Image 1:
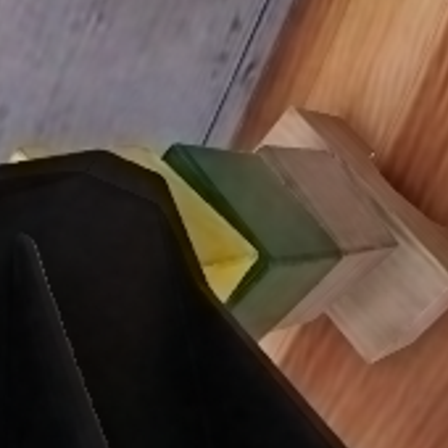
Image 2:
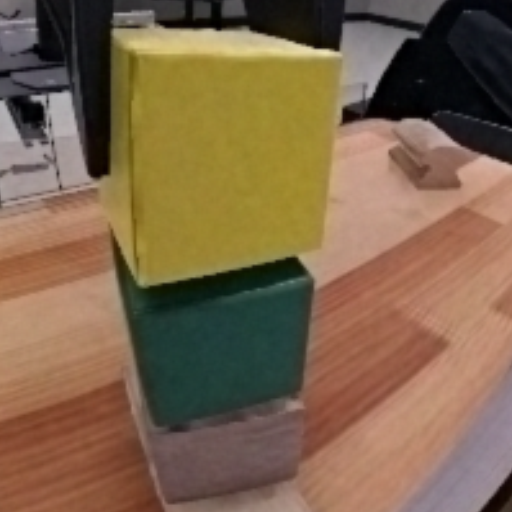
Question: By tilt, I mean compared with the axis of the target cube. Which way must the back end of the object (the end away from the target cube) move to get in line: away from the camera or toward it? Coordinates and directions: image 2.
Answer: Toward it

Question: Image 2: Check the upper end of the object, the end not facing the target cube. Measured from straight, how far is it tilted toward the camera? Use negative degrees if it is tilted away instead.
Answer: -5°

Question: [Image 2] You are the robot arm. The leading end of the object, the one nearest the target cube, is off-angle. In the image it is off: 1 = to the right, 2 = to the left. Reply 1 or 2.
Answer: 2

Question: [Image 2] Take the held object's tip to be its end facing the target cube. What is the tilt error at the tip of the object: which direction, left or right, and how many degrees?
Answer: Left, 2°

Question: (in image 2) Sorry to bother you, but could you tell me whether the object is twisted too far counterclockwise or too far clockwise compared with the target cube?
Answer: Counterclockwise

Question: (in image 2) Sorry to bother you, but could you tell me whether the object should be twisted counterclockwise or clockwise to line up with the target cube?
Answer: Clockwise
